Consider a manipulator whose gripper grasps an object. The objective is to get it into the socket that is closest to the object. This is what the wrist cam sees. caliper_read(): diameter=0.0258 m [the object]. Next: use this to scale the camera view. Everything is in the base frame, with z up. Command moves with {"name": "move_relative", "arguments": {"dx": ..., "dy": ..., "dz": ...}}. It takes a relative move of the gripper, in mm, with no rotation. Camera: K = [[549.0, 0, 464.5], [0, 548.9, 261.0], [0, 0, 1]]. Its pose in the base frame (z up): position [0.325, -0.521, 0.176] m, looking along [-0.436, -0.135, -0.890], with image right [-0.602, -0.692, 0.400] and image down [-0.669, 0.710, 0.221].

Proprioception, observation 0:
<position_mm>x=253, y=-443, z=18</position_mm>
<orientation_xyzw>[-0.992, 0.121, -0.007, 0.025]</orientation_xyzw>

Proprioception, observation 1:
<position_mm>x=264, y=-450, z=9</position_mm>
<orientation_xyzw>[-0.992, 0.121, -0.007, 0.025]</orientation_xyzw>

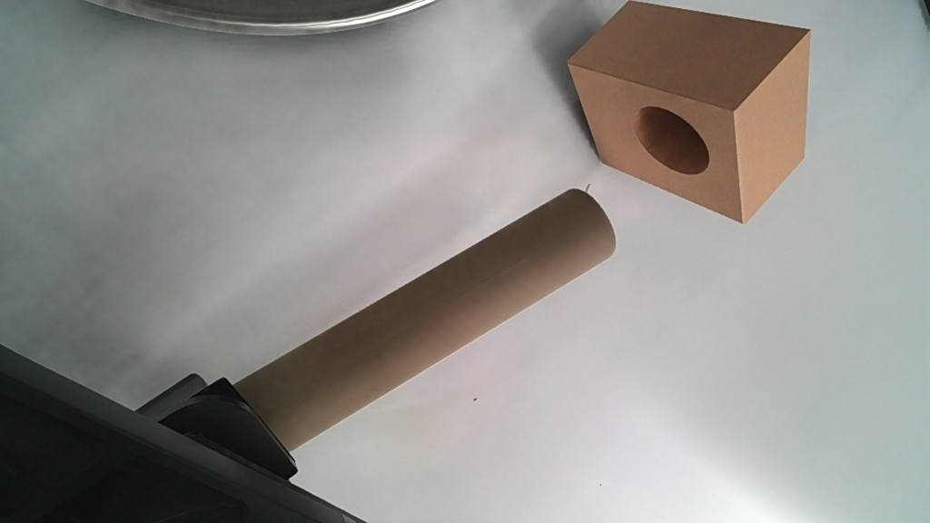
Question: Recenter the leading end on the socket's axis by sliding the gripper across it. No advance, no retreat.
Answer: {"name": "move_relative", "arguments": {"dx": 1, "dy": 0, "dz": 2}}
